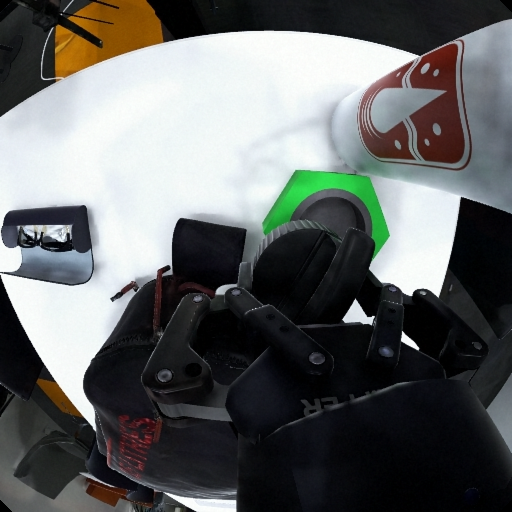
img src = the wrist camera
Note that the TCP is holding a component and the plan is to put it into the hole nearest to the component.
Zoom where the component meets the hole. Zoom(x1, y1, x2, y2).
zoom(180, 90, 450, 360)
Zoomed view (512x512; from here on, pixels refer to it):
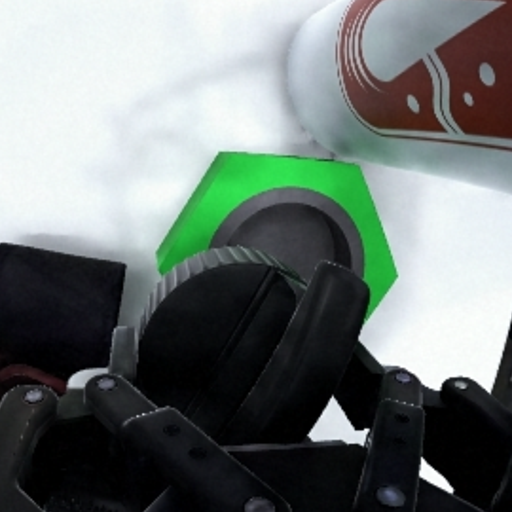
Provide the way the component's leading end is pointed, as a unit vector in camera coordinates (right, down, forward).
[0.00, -0.39, 0.92]
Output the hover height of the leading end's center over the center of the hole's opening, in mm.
52.8 mm
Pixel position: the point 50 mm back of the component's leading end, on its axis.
[257, 405]
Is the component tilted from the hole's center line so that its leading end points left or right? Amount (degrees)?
0°
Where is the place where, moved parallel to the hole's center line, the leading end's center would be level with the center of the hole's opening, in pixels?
[210, 287]
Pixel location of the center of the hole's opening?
[288, 272]
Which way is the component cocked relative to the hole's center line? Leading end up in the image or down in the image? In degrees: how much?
up, 1°
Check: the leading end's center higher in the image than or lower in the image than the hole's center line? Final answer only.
lower
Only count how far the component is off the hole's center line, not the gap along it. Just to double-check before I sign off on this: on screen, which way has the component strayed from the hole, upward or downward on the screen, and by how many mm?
Downward, 8.0 mm
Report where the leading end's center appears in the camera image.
[228, 331]
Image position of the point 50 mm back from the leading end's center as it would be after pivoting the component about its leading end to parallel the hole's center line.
[257, 402]
